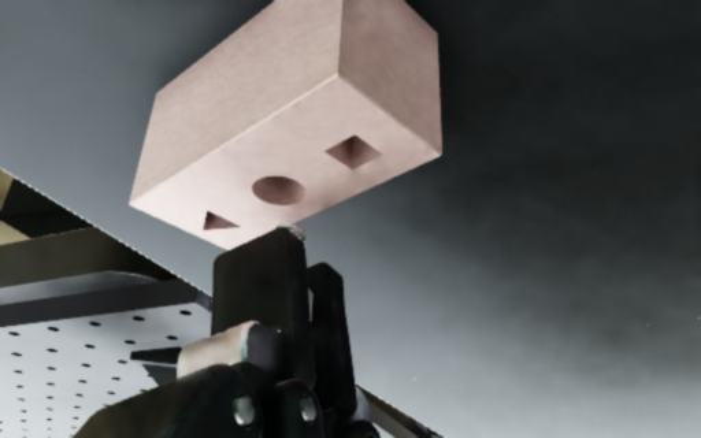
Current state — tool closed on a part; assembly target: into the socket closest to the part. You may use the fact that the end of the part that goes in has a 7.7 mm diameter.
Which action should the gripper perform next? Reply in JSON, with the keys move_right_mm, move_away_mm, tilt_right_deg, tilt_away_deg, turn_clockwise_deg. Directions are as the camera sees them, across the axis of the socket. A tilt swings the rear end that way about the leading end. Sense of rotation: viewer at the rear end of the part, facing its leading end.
{"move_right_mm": -3.9, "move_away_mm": -6.3, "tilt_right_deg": -1, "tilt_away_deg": 3, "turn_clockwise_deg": 0}

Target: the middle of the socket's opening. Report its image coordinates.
[279, 191]

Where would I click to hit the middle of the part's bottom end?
[291, 230]

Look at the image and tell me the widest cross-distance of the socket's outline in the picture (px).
55 px

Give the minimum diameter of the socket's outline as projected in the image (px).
29 px

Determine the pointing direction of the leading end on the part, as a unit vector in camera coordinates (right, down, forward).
[0.02, -0.84, 0.55]

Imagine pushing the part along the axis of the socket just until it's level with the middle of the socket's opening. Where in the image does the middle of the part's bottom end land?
[293, 206]

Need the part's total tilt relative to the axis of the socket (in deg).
3°
